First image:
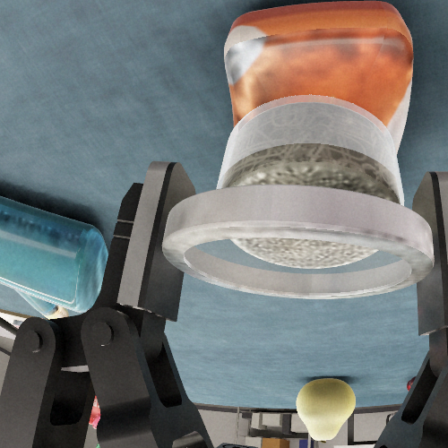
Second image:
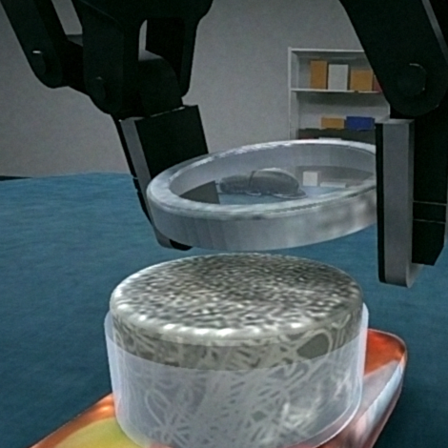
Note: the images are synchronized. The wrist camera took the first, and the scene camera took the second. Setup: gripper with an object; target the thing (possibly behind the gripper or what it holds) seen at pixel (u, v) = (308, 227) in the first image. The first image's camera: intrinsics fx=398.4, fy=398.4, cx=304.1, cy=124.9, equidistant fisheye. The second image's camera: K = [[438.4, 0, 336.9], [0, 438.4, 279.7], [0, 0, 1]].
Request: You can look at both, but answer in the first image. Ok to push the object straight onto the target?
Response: Not yet. Swing the object's back end 13° nearer to the camera, pivoting on its leading end. Shift the object 2.3 mm to the right and 18.9 mm further from the camera. Then guide it straight on.
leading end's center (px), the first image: [298, 243]
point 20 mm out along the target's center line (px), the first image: [305, 287]
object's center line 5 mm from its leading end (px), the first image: [297, 262]
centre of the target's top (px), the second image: [242, 281]
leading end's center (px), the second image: [280, 198]
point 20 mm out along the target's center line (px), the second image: [240, 195]
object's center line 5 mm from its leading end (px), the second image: [277, 179]
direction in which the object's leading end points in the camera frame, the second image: [0.07, 0.86, 0.50]
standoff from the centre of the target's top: 17.2 mm
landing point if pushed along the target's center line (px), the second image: [280, 261]
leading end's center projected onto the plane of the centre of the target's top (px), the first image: [301, 187]
